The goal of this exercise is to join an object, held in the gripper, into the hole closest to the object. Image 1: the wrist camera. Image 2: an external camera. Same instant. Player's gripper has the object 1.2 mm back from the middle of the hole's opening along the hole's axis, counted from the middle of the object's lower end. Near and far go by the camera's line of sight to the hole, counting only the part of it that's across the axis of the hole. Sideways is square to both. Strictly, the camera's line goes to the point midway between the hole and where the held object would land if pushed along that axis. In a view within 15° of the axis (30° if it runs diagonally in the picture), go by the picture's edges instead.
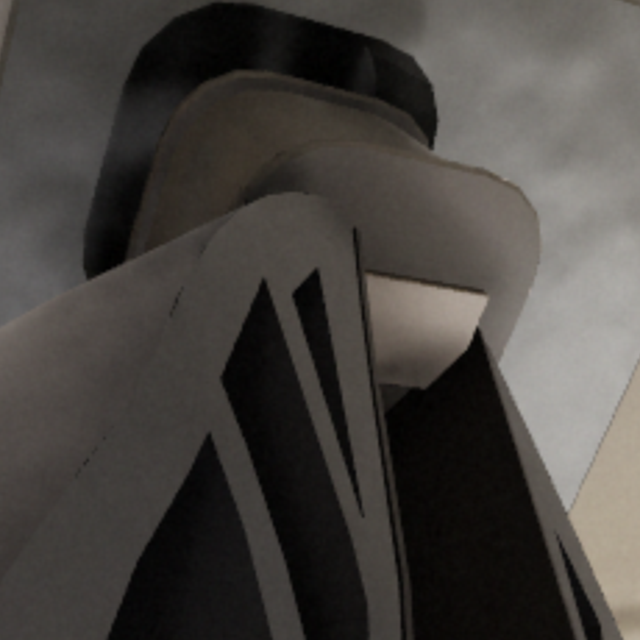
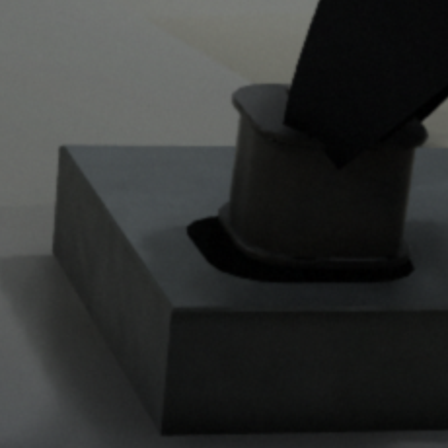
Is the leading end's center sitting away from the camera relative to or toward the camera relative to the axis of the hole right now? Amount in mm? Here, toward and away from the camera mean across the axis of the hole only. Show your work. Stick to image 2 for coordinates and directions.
Image 2: leading end at [313, 237], hole at [298, 248]
Image 1: leading end at [278, 224], hole at [267, 190]
Let g be the gap along the axis, d the offset away from image 2's camera, and s the offset to the right in image 2
s ≈ 2.0 mm
In image 2 it looks 1.9 mm out along the axis: 0.95 g + 0.31 d = 1.9
In image 1 it looks 2.9 mm out along the axis: 0.5 g + 0.85 d + 0.16 s = 2.9
Solving: g = 1.2 mm, d = 2.3 mm
Answer: away, 2.3 mm

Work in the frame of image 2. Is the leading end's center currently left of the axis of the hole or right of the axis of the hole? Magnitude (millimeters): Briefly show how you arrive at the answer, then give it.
Leading end at [313, 237], hole at [298, 248]
Gap along the axis ≈ 1.2 mm
Pushed straight in, it lands at [312, 244]
Its miss has a component of 13.1 px right
Scale that way ≈ 6.62 px/mm
Offset = 13.1 / 6.62 = 2.0 mm
Answer: right, 2.0 mm

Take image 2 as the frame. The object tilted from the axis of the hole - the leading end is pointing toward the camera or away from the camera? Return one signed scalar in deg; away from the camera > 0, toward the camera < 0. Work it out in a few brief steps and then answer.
If it were straight, the object would be seen about 72° from end-on
It's seen about 70° from end-on
Its tail end leans 72 - 70 = 2° toward the camera, so its leading end points away from the camera
Answer: +2

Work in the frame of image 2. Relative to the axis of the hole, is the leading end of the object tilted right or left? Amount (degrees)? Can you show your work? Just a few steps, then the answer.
Leading end at [313, 237]
10 mm back along its center line: [321, 175]
If it were straight, that would be at [319, 174]
The difference has a component of 2.0 px right
At about 6.66 px/mm, that's 2.0 / 6.66 = 0.3 mm
Its tail end leans asin(0.3 / 10) = 2° that way, so its leading end points left
Answer: left, 2°
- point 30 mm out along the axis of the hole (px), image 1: [431, 343]
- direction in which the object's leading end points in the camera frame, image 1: [-0.32, -0.41, 0.86]
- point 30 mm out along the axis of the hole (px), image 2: [317, 55]
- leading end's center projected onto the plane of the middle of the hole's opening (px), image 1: [273, 219]
